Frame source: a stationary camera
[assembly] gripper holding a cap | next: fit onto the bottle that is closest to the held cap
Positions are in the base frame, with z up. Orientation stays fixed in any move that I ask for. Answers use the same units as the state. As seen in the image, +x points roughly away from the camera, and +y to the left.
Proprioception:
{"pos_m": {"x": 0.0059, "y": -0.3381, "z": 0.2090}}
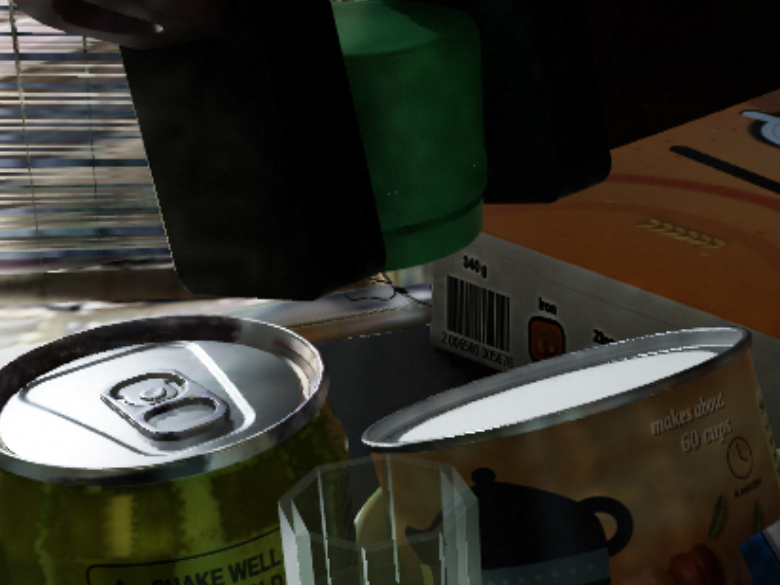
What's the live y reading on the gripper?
-0.3381
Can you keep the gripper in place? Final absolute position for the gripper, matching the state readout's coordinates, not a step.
{"x": 0.0059, "y": -0.3381, "z": 0.2090}
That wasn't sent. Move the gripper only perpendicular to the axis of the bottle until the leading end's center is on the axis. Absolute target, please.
{"x": 0.0000, "y": -0.3374, "z": 0.2090}
